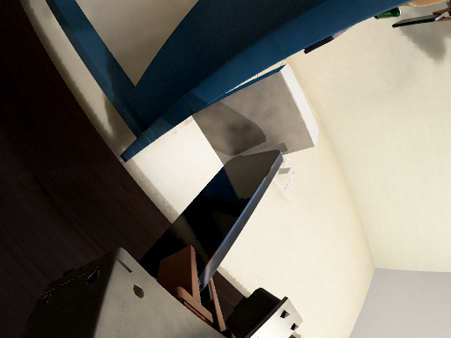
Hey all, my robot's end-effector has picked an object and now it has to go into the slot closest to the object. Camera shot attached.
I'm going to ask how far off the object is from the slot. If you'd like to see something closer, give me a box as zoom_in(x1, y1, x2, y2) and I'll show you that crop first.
zoom_in(150, 90, 310, 250)
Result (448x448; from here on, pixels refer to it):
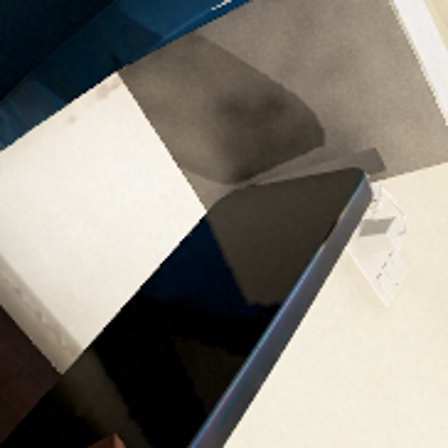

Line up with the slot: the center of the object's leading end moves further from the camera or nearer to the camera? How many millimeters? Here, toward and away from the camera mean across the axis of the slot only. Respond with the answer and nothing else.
further, 2.1 mm

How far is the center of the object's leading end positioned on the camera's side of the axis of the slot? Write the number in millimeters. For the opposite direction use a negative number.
2.1

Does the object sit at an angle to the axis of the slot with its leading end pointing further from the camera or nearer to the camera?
nearer

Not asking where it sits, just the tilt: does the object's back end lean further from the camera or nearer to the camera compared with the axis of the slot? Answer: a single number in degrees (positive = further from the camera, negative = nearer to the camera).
3

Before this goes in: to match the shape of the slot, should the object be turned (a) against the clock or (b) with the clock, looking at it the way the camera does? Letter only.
a

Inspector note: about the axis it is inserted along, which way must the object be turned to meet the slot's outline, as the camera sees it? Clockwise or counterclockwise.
counterclockwise

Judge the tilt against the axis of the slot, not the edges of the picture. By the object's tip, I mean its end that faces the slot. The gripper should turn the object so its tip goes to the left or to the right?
So the tip goes to the left.

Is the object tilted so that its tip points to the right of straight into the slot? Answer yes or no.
yes

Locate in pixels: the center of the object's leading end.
(298, 187)

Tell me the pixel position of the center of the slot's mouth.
(303, 181)

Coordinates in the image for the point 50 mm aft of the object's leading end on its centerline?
(241, 263)

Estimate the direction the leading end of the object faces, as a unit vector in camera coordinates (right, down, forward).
[0.50, -0.57, 0.65]

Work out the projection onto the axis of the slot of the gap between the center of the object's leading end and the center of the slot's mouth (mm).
7.8 mm

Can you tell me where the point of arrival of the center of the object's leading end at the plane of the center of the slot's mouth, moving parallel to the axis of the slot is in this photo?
(304, 177)

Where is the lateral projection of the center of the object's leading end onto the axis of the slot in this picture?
(297, 191)
